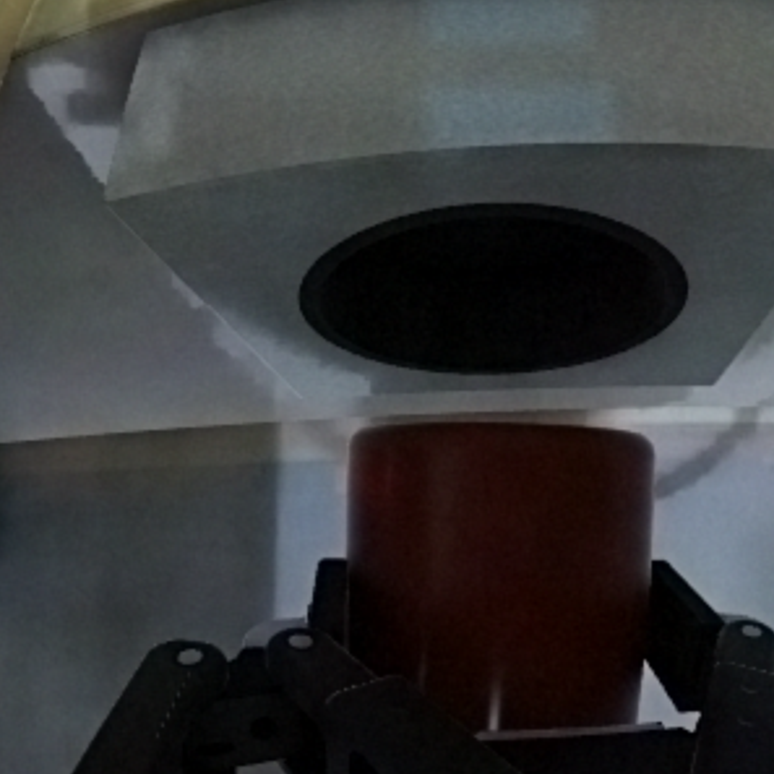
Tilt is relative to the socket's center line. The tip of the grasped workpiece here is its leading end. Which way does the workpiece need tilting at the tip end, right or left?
Left

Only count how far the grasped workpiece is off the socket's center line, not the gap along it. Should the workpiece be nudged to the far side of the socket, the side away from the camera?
No

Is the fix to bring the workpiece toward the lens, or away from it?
Toward the lens, 23.3 mm.

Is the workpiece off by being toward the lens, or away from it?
Away from the lens, 23.3 mm.

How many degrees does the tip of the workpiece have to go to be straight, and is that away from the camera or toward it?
12°, away from the camera

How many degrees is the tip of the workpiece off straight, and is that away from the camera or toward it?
12°, toward the camera

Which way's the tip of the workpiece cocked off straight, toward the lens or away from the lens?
Toward
